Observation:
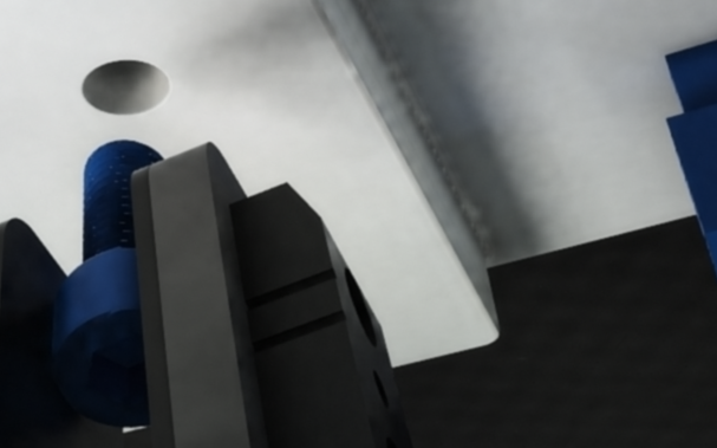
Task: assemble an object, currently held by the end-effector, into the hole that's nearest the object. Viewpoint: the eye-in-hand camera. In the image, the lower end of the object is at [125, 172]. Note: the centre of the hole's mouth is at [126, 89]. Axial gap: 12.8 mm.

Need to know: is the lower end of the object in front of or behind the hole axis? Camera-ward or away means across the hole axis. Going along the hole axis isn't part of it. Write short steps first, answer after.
Leading end at [125, 172], hole at [126, 89]
Gap along the axis ≈ 12.8 mm
Pushed straight in, it lands at [122, 70]
Its miss has a component of 18.8 px toward the viewer
Scale that way ≈ 6.07 px/mm
Offset = 18.8 / 6.07 = 3.1 mm
Answer: in front
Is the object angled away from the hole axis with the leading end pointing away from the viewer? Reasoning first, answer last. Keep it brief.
If it were straight, the object would be seen about 55° from end-on
It's seen about 34° from end-on
Its back end leans 55 - 34 = 21° toward the viewer, so its leading end points away from the viewer
Answer: yes
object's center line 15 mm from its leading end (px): [128, 268]
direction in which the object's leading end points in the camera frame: [-0.06, -0.51, 0.86]
